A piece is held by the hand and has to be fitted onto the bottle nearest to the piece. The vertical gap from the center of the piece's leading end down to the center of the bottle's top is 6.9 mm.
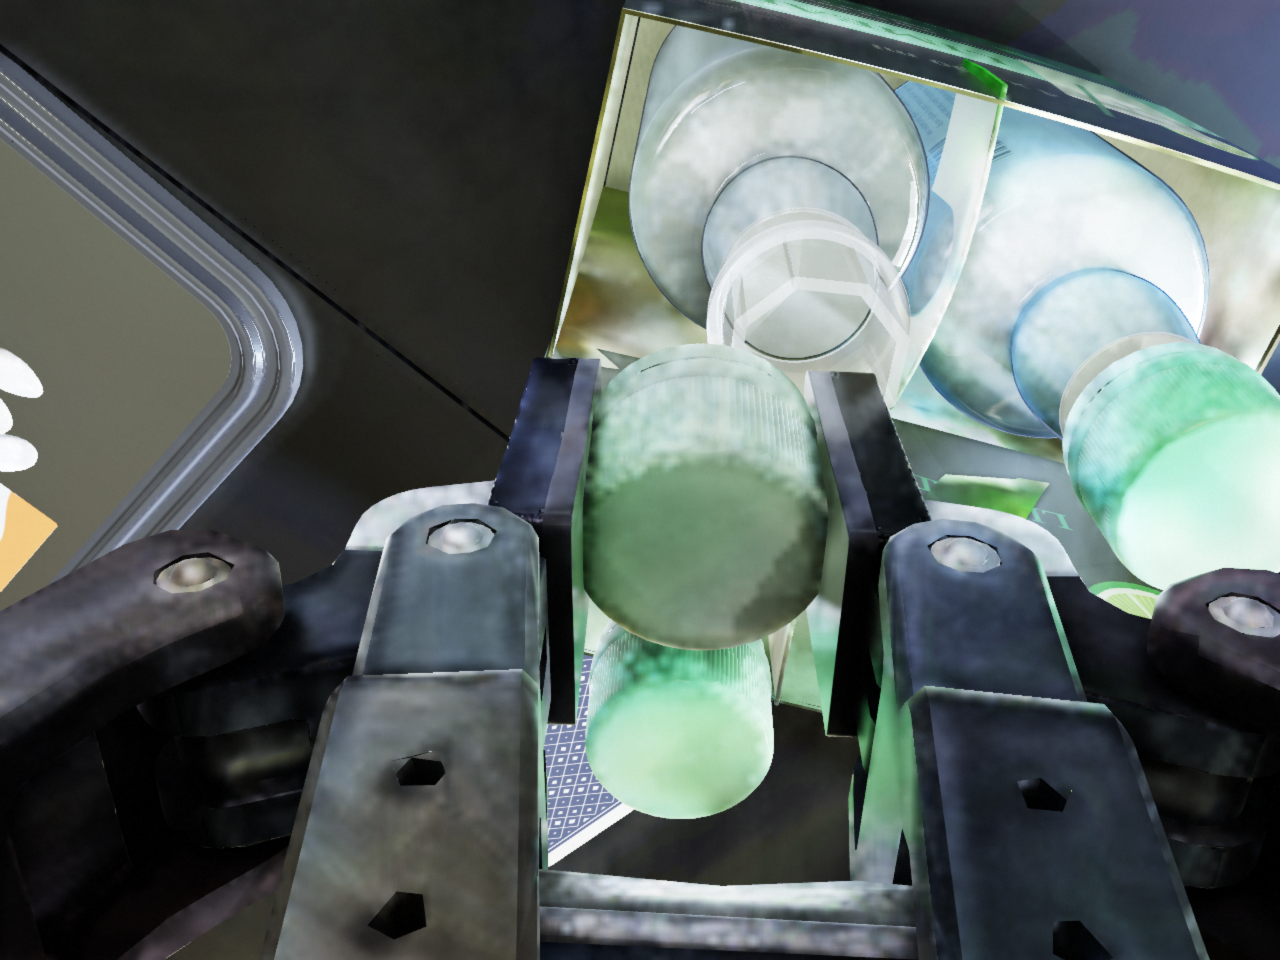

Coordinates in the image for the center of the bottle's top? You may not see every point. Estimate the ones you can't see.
(816, 363)

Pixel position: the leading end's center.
(700, 444)

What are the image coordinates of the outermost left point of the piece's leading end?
(587, 458)

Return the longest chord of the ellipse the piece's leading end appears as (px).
229 px

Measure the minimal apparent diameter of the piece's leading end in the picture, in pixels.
193 px

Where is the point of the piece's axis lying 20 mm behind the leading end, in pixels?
(702, 557)

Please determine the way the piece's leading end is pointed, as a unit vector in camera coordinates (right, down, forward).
[0.03, -0.56, 0.83]

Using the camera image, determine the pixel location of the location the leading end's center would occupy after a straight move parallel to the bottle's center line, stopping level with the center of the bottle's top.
(699, 417)

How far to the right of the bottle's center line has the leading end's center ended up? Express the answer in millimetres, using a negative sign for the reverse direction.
-14

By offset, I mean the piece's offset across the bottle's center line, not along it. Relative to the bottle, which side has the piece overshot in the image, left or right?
Left

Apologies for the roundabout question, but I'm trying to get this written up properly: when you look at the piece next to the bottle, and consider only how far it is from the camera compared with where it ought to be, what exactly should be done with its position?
Move it closer to the camera

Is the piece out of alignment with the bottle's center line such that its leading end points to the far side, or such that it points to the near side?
Near side

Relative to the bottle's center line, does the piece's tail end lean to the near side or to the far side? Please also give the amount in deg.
Far side, 5°
